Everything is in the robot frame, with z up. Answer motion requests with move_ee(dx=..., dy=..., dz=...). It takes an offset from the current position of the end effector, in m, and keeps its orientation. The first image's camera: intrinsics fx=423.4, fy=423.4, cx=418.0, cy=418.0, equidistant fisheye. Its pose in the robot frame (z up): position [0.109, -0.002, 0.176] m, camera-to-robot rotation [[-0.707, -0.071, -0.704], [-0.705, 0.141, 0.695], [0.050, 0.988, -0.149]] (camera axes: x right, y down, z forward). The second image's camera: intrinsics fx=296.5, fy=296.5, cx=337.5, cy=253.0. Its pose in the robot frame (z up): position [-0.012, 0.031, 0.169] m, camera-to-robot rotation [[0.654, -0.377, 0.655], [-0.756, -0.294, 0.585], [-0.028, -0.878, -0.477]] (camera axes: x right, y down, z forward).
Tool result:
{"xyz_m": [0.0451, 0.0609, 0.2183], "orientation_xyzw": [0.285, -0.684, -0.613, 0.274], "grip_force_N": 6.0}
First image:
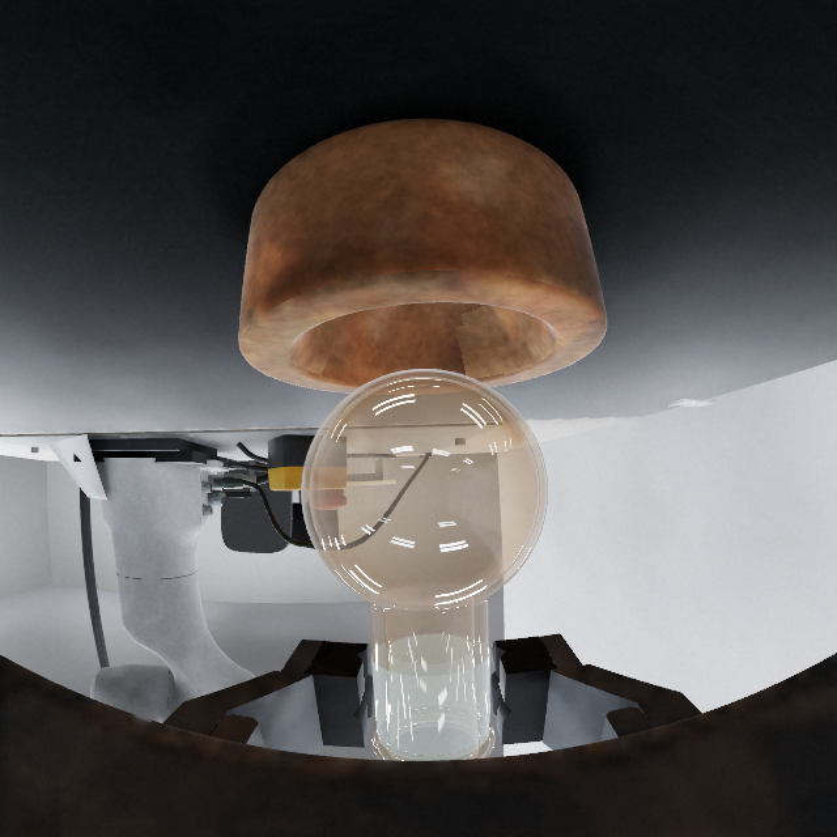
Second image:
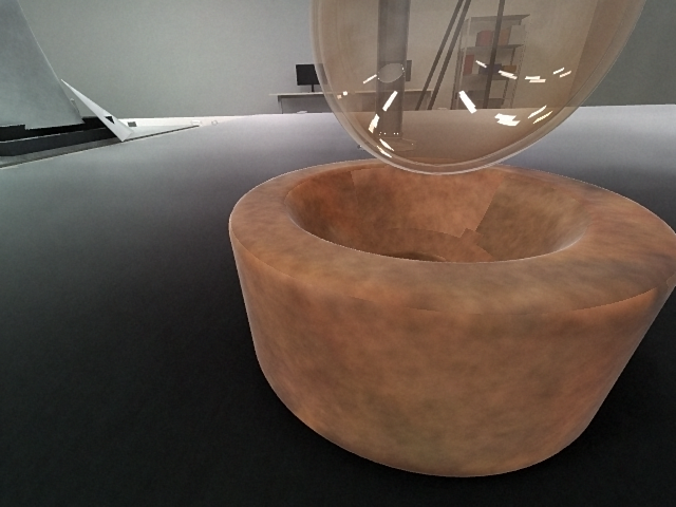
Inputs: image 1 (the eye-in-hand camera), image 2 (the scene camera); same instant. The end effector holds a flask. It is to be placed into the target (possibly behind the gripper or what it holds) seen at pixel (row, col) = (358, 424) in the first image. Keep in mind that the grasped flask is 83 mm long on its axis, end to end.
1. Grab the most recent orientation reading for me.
[0.285, -0.684, -0.613, 0.274]
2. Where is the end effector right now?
[0.0451, 0.0609, 0.2183]
